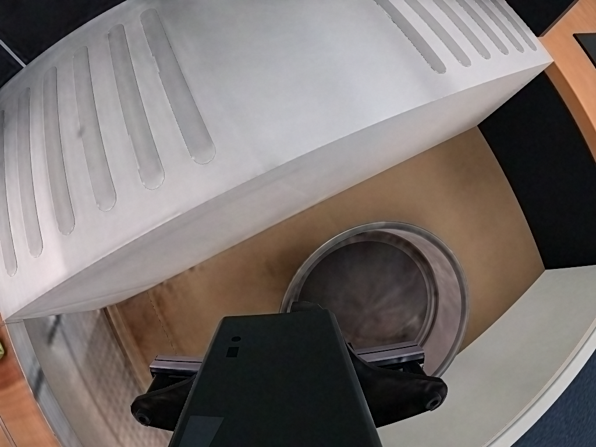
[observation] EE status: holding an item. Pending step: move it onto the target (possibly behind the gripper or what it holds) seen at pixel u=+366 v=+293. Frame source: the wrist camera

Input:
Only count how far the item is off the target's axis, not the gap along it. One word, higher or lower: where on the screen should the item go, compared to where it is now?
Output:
higher
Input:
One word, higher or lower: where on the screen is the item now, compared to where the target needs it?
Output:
lower
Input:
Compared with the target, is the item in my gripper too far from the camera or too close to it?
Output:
It's too close to the camera.
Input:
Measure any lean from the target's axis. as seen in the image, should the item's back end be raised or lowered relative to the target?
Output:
it should be raised.
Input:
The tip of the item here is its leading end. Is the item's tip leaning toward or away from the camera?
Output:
It's leaning toward the camera.
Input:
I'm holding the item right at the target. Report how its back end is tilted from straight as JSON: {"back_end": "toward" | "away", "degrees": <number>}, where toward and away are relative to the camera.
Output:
{"back_end": "away", "degrees": 4}
